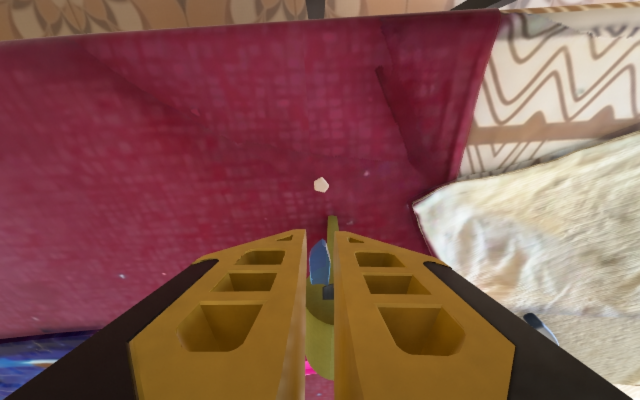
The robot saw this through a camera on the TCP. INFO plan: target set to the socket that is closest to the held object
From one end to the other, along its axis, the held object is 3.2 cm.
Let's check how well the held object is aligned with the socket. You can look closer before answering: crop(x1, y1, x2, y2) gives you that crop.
crop(280, 220, 380, 320)
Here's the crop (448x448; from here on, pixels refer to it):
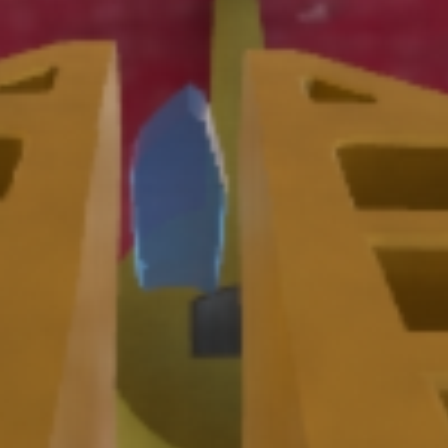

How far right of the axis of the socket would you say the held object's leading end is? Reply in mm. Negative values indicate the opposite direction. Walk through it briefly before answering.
Leading end at (179, 277), socket at (259, 318)
Gap along the axis ≈ 5.5 mm
Pushed straight in, it lands at (179, 314)
Its miss has a component of 80.3 px left
Scale that way ≈ 9.56 px/mm
Offset = 80.3 / 9.56 = 8.4 mm
=> -8.4

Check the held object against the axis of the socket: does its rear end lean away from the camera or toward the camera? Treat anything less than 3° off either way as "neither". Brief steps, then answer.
If it were straight, the held object would be seen about 42° from end-on
It's seen about 24° from end-on
Its rear end leans 42 - 24 = 18° toward the camera, so its leading end points away from the camera
=> toward

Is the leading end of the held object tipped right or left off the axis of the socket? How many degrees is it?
left, 1°

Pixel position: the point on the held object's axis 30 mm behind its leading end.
(181, 115)

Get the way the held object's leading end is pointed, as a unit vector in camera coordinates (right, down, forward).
[-0.01, 0.70, 0.71]

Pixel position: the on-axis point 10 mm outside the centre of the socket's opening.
(263, 249)
